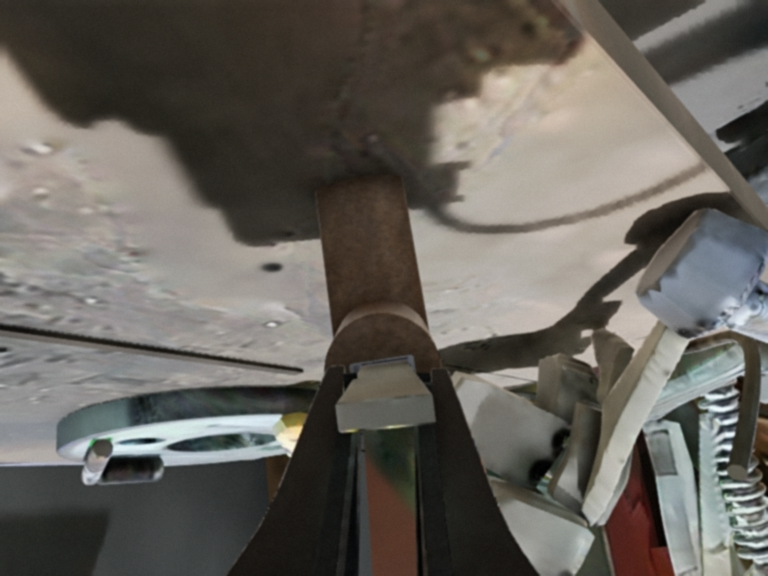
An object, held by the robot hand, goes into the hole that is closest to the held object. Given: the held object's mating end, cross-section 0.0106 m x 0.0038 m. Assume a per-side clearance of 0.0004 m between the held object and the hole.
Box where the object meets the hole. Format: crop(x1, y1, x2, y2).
crop(300, 330, 430, 460)
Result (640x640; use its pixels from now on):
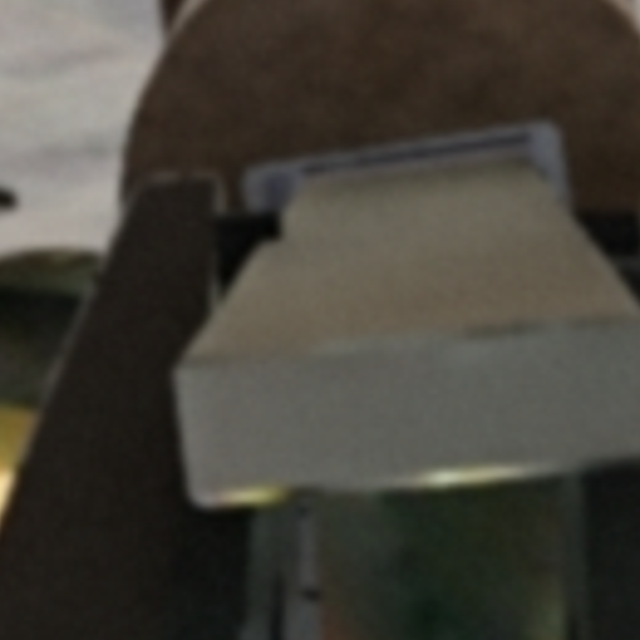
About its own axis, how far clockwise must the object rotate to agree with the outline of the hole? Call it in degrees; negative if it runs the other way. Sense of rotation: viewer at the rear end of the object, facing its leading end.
-1
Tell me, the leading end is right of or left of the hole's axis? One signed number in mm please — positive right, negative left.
0.4
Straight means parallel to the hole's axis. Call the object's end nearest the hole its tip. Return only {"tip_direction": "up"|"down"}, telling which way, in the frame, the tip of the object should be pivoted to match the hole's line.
{"tip_direction": "up"}
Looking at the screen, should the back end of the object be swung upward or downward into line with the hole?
downward
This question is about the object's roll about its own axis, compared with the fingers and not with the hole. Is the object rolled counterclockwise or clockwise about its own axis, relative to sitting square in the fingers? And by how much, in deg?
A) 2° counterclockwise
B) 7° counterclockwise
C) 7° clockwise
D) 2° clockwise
B
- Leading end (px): (419, 214)
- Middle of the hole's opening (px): (408, 207)
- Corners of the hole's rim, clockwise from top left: (262, 174), (537, 132), (554, 241), (279, 283)
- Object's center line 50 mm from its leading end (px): (416, 400)
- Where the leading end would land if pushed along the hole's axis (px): (419, 200)
